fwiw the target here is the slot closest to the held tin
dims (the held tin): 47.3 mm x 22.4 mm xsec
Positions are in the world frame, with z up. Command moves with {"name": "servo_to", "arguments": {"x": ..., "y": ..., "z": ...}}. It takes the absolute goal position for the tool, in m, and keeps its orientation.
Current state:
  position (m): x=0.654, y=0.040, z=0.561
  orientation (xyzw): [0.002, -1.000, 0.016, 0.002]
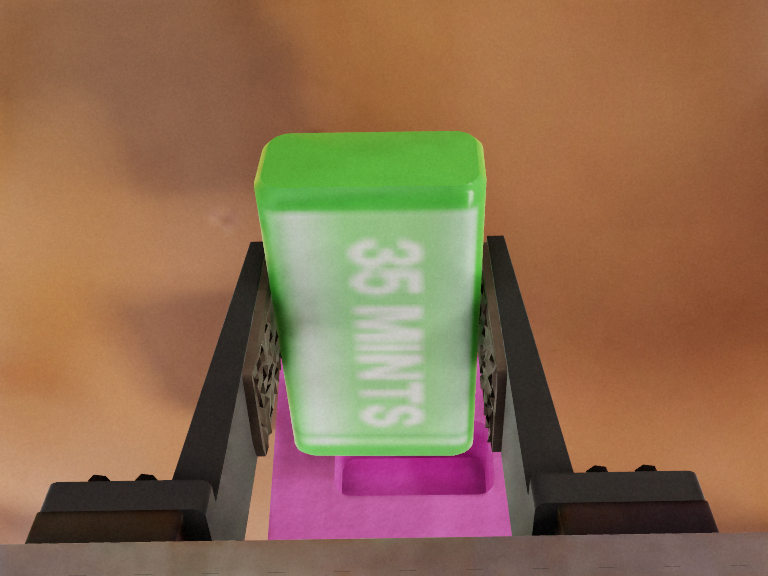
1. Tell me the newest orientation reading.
[0.002, -1.000, 0.016, 0.002]
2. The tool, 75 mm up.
{"name": "servo_to", "arguments": {"x": 0.654, "y": 0.040, "z": 0.636}}
